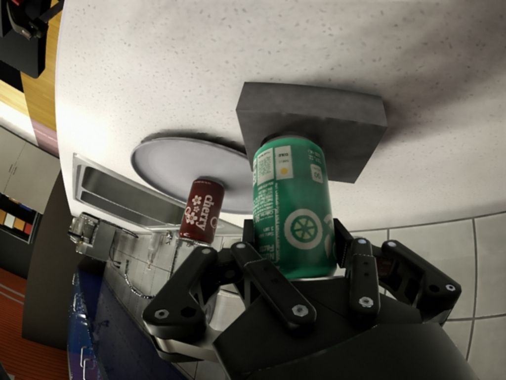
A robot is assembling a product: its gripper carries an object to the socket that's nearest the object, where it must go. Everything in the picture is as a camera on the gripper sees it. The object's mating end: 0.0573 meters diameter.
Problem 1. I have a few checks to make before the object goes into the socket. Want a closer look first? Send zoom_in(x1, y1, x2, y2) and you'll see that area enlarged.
zoom_in(170, 60, 470, 360)
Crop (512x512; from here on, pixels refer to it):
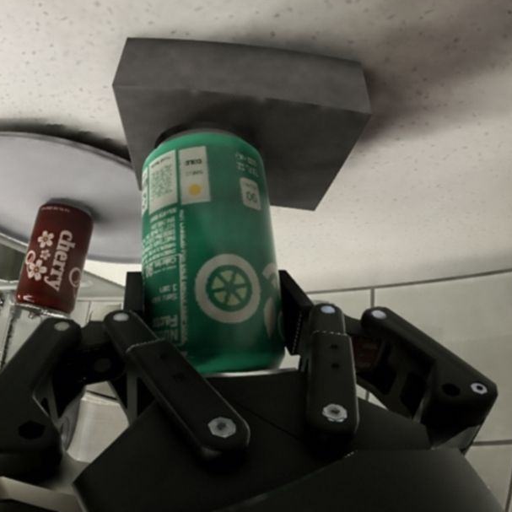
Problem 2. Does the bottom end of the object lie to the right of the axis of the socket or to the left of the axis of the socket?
left
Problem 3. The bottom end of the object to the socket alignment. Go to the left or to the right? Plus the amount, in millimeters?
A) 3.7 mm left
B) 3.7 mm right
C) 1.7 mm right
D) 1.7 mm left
B
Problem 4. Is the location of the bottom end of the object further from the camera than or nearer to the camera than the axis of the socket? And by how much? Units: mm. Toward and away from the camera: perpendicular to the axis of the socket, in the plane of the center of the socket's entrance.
12.7 mm nearer
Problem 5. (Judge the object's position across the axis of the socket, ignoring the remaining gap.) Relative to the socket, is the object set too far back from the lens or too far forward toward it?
Too far forward toward the lens, 12.7 mm.
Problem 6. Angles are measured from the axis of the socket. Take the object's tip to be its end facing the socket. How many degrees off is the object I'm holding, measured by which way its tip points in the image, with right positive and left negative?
-10°
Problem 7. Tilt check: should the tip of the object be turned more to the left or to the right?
right
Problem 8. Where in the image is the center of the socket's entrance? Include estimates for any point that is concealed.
(209, 156)
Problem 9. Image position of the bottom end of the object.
(201, 156)
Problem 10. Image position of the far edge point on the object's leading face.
(199, 181)
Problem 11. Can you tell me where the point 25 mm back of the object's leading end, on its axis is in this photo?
(205, 202)
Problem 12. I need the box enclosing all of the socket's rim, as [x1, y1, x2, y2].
[154, 121, 264, 184]
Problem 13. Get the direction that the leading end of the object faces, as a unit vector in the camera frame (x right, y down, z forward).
[0.01, -0.91, 0.41]
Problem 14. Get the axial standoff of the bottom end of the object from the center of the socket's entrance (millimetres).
9.0
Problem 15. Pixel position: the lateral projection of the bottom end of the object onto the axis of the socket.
(207, 171)
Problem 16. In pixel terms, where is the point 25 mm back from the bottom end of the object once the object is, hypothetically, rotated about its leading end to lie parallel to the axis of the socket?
(195, 202)
